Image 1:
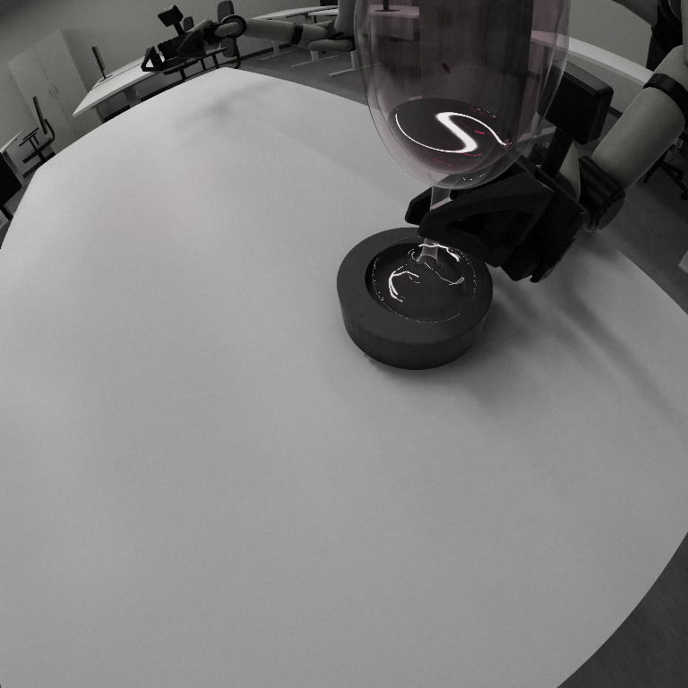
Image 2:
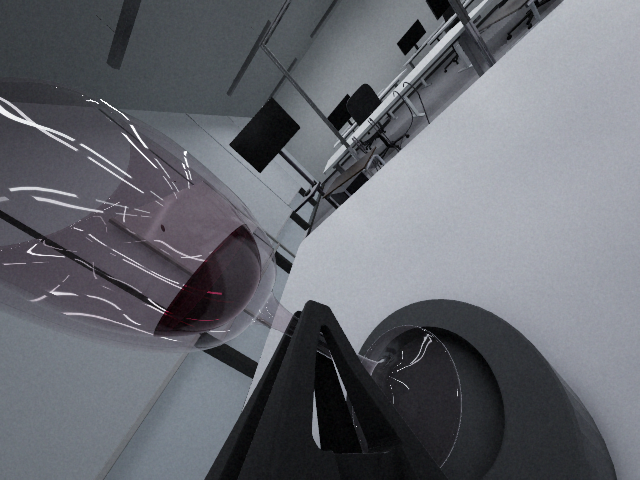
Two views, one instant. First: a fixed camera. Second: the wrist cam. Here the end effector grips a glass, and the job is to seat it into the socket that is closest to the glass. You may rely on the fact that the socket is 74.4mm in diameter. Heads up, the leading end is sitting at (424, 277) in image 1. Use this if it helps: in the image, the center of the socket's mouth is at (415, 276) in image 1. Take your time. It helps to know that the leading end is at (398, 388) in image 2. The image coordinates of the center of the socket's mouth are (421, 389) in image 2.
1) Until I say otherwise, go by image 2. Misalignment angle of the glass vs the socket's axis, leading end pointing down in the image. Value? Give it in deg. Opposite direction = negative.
-4
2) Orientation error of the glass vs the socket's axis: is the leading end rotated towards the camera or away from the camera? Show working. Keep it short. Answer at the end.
If it were straight, the glass would be seen about 39° from end-on
It's seen about 45° from end-on
Its back end leans 45 - 39 = 6° away from the camera, so its leading end points towards the camera
Final answer: Towards
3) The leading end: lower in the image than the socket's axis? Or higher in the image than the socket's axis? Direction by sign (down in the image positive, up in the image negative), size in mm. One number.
7.1
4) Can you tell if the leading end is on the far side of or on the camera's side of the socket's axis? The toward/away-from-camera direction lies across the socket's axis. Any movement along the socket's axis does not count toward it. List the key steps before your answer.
Image 2: leading end at (398, 388), socket at (421, 389)
Image 1: leading end at (424, 277), socket at (415, 276)
Let g be the gap along the axis, d the offset away from image 2's camera, and s the offset downward in image 2
s ≈ 7.1 mm
In image 2 it looks 9.7 mm out along the axis: 0.57 g + 0.82 d - 0.03 s = 9.7
In image 1 it looks -0.5 mm out along the axis: 0.68 g - 0.73 d - 0.06 s = -0.5
Solving: g = 7.4 mm, d = 7.0 mm
Final answer: Far side
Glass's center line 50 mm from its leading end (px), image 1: (434, 228)
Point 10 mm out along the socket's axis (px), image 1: (415, 267)
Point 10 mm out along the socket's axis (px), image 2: (410, 381)
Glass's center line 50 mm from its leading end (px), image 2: (329, 347)
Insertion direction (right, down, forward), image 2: [0.72, 0.64, 0.28]
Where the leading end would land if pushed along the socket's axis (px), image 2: (406, 394)
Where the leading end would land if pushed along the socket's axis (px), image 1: (423, 284)
